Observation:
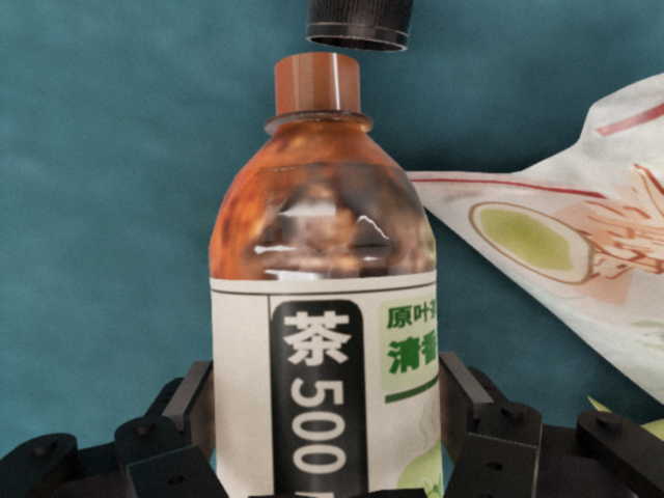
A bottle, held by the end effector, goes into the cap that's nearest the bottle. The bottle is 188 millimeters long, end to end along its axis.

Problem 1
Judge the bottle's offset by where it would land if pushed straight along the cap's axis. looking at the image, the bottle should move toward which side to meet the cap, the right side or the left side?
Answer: the right side
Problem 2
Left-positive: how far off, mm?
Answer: 10.9 mm
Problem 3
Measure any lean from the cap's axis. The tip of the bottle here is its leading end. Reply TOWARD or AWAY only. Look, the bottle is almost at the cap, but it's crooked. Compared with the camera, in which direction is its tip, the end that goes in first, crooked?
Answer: AWAY
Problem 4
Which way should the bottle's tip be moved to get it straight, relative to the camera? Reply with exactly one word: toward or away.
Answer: toward
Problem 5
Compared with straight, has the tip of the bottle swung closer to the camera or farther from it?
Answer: farther
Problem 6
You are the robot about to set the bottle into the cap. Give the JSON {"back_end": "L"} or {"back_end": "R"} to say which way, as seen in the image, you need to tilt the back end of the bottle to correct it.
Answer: {"back_end": "L"}
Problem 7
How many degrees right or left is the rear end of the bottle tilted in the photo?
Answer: 7.2° right.
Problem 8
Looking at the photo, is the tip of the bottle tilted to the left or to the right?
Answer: To the left.
